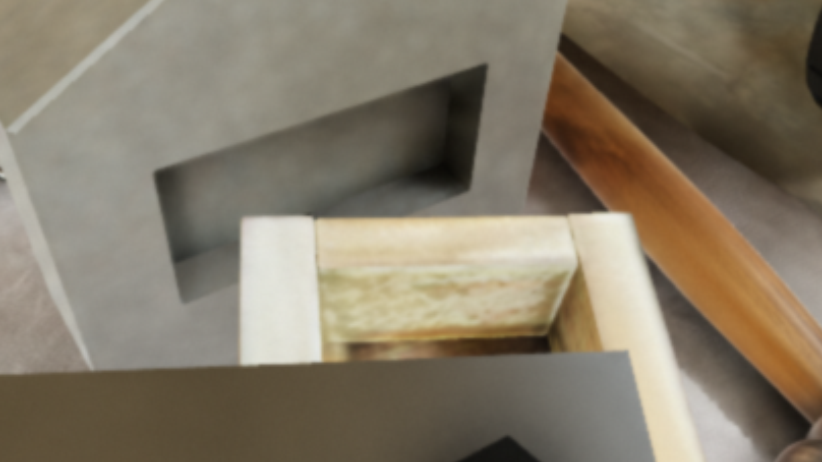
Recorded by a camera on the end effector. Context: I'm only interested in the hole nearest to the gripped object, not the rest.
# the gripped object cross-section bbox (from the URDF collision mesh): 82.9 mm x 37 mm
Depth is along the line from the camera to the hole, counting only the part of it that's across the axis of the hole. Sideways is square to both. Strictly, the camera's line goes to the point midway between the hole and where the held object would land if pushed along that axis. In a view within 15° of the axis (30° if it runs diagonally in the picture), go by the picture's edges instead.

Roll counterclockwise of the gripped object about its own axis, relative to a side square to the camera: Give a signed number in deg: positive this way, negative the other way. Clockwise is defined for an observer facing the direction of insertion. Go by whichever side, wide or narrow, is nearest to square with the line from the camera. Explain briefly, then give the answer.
Across its leading end, its midline runs from [245, 269] to [607, 262]
Square to the camera, that would run from [251, 291] to [615, 239]
So it's rolled about 12° clockwise
=> -12
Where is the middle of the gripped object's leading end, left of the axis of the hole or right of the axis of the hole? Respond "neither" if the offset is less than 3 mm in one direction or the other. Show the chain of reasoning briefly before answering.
Leading end at [433, 265], hole at [336, 182]
Gap along the axis ≈ 36.4 mm
Pushed straight in, it lands at [350, 174]
Its miss has a component of 15.1 px right
Scale that way ≈ 4.06 px/mm
Offset = 15.1 / 4.06 = 3.7 mm
=> Right
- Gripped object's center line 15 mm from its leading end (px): [441, 321]
